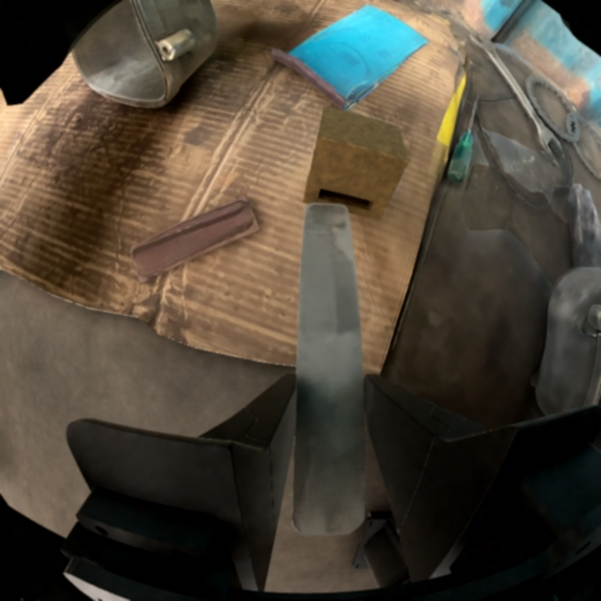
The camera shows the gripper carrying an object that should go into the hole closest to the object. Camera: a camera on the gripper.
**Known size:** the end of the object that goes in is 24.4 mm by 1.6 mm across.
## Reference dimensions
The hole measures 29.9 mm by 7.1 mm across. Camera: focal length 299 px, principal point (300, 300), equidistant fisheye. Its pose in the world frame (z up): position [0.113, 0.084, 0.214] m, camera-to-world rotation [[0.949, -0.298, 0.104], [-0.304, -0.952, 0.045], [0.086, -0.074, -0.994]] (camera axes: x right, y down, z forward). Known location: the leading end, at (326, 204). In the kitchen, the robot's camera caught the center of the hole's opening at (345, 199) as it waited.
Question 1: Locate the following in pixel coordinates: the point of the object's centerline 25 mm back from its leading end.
(328, 239)
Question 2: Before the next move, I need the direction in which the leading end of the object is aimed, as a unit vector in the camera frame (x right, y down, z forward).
[0.03, -0.88, 0.47]
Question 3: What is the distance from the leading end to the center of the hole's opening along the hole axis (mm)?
4.0 mm
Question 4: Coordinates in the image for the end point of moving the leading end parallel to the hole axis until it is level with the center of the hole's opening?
(327, 199)
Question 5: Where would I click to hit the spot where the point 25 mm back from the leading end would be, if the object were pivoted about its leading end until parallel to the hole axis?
(322, 237)
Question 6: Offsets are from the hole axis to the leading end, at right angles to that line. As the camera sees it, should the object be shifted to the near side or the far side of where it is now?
the near side
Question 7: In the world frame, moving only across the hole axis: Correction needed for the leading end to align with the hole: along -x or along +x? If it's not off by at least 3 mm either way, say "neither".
+x
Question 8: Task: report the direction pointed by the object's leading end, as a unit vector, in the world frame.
[0.34, 0.85, -0.40]
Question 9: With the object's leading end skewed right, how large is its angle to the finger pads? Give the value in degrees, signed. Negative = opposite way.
0.6
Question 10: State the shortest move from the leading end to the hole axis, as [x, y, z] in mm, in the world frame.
[8.9, -3.5, 2.5]
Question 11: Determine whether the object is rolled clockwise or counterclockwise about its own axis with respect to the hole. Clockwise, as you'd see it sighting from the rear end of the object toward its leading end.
Counterclockwise
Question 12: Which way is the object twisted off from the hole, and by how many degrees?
Counterclockwise, 7.8°
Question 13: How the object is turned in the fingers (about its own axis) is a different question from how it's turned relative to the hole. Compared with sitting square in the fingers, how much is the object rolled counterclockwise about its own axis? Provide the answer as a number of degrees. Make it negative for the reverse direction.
-0.1
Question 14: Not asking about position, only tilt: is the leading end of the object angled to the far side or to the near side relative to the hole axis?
Near side
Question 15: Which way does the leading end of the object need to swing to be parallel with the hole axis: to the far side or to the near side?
Far side
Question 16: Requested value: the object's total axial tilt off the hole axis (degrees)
7.1 degrees
